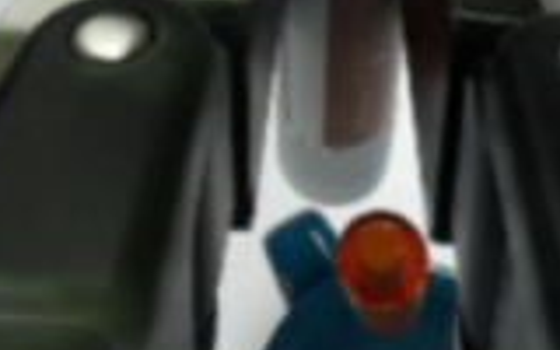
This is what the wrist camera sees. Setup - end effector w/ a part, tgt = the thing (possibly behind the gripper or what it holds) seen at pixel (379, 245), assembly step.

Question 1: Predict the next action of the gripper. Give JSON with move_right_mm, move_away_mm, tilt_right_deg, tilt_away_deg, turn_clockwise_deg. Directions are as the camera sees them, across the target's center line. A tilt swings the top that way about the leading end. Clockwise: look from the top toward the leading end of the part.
{"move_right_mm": 5.3, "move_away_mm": 1.5, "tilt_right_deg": -7, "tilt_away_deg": 1, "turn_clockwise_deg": 0}
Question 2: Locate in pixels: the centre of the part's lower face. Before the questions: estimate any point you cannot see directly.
[332, 150]
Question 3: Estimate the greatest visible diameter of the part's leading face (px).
114 px
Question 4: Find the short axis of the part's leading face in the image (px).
107 px
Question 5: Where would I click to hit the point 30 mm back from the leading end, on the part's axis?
[338, 38]
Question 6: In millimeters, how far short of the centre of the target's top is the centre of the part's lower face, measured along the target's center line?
41 mm
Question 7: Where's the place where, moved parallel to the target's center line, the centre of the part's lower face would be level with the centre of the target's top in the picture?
[353, 258]
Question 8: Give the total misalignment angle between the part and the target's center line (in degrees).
7 degrees
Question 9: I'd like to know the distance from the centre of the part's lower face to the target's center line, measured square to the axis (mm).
6 mm
